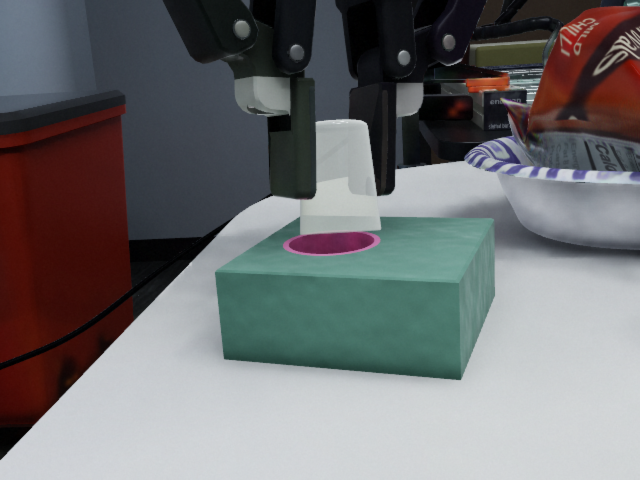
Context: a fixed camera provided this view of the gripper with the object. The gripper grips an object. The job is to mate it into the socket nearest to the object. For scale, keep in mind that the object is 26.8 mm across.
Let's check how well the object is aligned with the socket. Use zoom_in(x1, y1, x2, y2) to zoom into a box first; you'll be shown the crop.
zoom_in(240, 110, 420, 290)
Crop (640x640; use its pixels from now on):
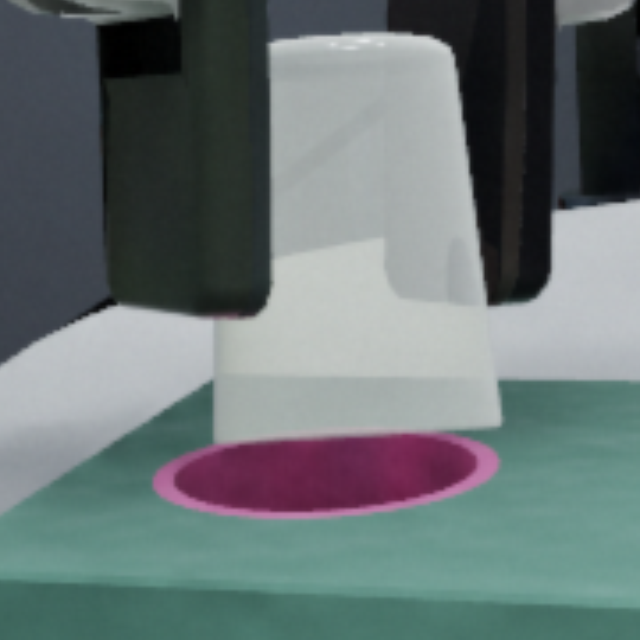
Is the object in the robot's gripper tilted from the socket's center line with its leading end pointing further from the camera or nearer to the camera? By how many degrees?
nearer, 13.2°
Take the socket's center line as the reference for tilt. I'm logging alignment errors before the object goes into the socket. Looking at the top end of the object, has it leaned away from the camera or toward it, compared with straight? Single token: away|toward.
away
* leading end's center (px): [357, 435]
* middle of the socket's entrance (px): [325, 469]
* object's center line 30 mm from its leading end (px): [338, 111]
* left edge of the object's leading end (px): [213, 444]
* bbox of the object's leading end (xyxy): [214, 426, 502, 444]
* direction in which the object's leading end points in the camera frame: [0.06, 1.00, 0.02]
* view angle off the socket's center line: 75.2°
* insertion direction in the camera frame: [0.06, 0.97, 0.25]
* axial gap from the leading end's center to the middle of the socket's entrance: 3.8 mm
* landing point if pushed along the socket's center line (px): [360, 475]
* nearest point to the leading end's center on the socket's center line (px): [323, 430]
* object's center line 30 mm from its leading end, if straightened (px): [338, 112]
